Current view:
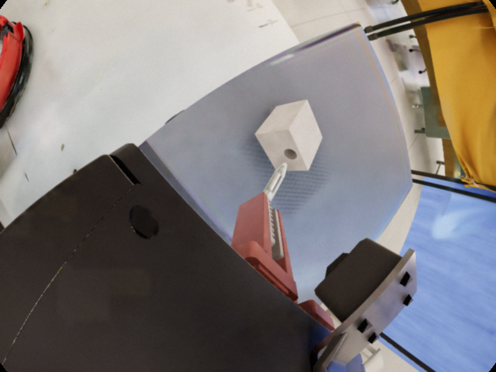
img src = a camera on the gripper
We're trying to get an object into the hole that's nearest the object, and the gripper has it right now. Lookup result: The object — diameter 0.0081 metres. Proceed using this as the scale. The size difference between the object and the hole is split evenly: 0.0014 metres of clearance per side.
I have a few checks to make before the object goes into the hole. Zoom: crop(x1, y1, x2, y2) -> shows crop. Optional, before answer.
crop(230, 130, 330, 230)
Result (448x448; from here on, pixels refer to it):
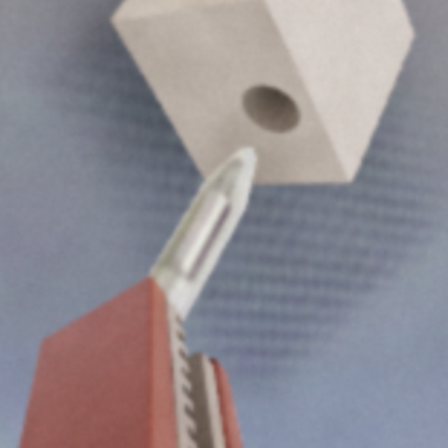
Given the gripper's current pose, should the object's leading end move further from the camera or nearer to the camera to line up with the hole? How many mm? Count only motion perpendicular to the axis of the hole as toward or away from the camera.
Nearer, 5.6 mm
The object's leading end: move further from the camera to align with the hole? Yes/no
No
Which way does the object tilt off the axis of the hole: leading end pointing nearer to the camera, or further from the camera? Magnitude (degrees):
Further, 6°
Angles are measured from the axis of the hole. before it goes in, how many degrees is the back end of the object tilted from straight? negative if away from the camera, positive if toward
+6°
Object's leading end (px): (250, 149)
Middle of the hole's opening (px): (270, 109)
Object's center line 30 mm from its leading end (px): (184, 264)
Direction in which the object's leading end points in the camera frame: [0.46, -0.67, 0.58]
